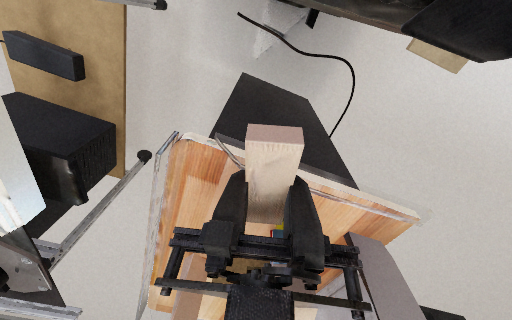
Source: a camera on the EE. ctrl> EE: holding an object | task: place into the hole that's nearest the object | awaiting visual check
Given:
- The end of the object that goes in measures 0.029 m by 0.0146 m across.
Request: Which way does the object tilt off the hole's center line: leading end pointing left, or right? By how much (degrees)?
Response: left, 1°
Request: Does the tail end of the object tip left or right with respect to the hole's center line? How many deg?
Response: right, 1°
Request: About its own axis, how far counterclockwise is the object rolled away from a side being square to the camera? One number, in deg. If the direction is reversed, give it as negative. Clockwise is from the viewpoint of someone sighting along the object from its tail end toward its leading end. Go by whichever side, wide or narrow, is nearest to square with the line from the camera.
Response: +3
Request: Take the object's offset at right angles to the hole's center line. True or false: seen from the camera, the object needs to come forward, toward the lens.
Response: True
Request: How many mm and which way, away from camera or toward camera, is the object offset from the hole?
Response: 22 mm away from the camera.
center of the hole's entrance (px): (260, 275)
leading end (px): (264, 215)
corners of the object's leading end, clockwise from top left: (248, 206), (281, 209), (281, 225), (246, 222)
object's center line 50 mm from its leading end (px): (268, 180)
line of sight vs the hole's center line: 14°
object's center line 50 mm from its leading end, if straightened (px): (267, 178)
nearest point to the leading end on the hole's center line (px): (264, 241)
